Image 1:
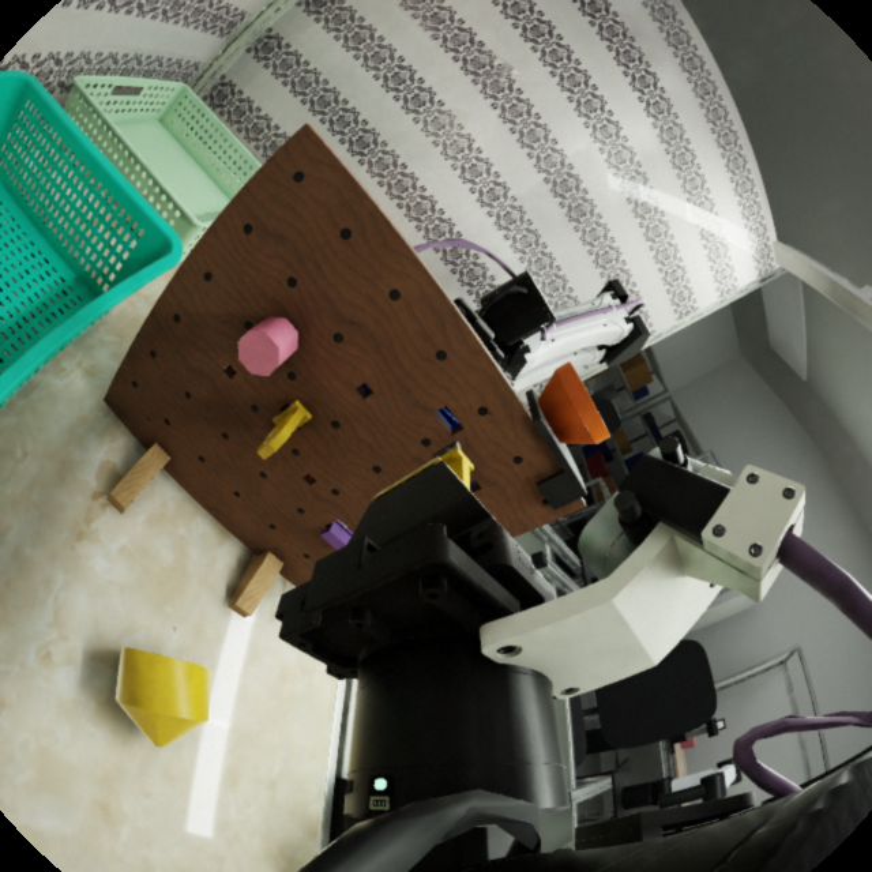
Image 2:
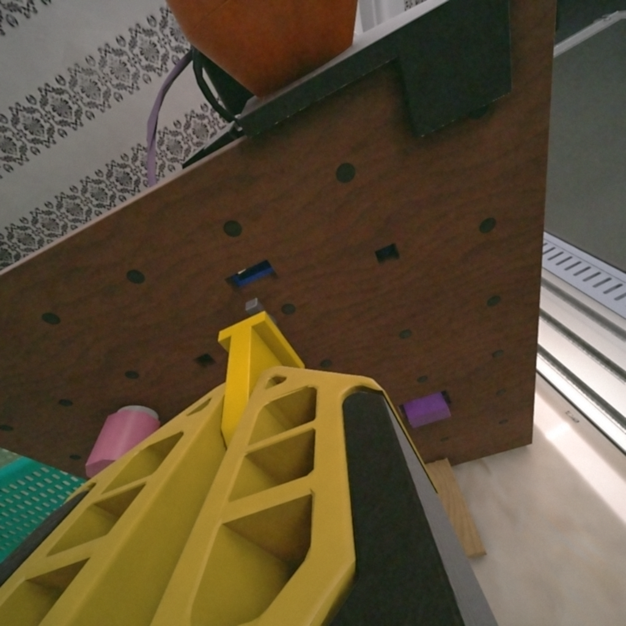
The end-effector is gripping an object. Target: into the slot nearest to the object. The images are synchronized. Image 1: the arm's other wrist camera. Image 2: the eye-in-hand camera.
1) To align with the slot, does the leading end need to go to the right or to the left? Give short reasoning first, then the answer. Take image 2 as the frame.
Leading end at (264, 317), slot at (251, 278)
Gap along the axis ≈ 21.9 mm
Pushed straight in, it lands at (264, 278)
Its miss has a component of 12.5 px to the right
Scale that way ≈ 2.73 px/mm
Offset = 12.5 / 2.73 = 4.6 mm
Final answer: left
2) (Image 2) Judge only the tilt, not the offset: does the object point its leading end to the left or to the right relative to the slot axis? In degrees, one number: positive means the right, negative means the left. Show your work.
Leading end at (264, 317)
20 mm back along its center line: (264, 362)
If it were straight, that would be at (263, 365)
The difference has a component of 0.6 px to the right
At about 3.67 px/mm, that's 0.6 / 3.67 = 0.2 mm
Its tail end leans asin(0.2 / 20) = 1° that way, so its leading end points to the left
Final answer: -1
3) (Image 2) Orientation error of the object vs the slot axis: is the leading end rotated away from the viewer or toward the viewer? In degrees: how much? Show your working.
Leading end at (264, 317)
20 mm back along its center line: (264, 362)
If it were straight, that would be at (263, 365)
The difference has a component of 3.4 px toward the viewer
At about 2.36 px/mm, that's 3.4 / 2.36 = 1.4 mm
Its tail end leans asin(1.4 / 20) = 4° that way, so its leading end points away from the viewer
Final answer: 4 degrees away
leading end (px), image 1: (446, 449)
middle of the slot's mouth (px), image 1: (448, 421)
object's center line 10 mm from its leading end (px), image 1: (446, 461)
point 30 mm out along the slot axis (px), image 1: (443, 451)
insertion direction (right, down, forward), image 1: [0.11, -0.55, 0.83]
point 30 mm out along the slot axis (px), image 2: (248, 336)
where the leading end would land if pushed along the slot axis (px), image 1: (449, 427)
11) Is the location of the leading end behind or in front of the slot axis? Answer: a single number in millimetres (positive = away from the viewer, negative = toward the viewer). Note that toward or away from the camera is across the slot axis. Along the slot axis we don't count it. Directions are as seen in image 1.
+4.4
